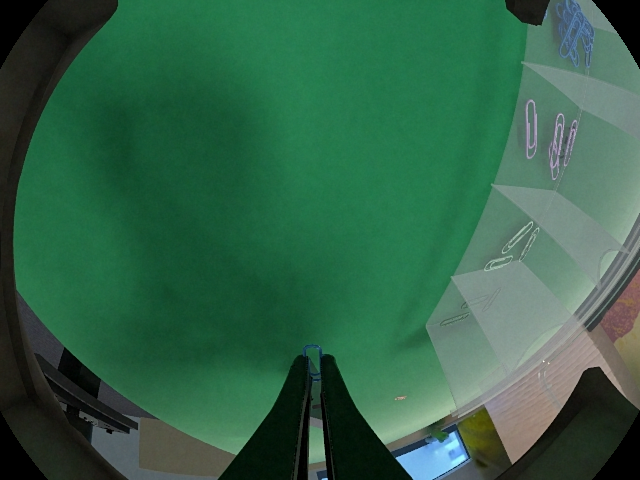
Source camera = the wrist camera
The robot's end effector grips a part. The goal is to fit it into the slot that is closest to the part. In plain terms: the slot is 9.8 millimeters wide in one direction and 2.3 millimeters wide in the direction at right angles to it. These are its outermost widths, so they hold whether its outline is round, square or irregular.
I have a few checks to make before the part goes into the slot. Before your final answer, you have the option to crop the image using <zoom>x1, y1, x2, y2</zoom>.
<zoom>260, 320, 360, 420</zoom>
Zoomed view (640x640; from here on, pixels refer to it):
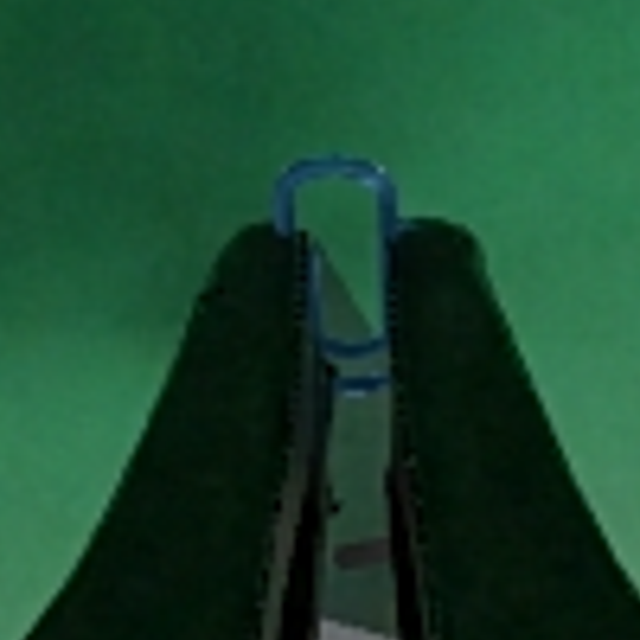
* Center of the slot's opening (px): [391, 548]
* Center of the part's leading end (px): [354, 389]
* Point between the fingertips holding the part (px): [349, 280]
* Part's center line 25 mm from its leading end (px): [345, 191]
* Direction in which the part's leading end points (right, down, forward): [0.01, 0.87, 0.49]
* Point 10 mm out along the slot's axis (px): [393, 518]
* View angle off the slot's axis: 15 deg
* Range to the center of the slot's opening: 14.3 cm
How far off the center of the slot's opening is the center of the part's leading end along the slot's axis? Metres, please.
Hard to tell from nearly end-on: about 0.0230 to 0.0380 m. A look from the side would help.
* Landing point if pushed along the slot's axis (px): [354, 496]
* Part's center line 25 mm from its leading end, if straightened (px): [355, 243]
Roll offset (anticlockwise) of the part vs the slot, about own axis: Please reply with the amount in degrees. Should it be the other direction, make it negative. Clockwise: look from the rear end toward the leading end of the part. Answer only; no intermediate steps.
-12
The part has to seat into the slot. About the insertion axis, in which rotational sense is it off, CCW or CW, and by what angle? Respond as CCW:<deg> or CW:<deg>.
CW:12
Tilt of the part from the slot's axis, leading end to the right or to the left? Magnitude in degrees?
Right, 2 deg
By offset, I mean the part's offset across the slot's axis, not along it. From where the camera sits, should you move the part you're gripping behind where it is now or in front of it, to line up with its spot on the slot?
In front
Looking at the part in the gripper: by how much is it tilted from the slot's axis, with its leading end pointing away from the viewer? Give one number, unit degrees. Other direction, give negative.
-8
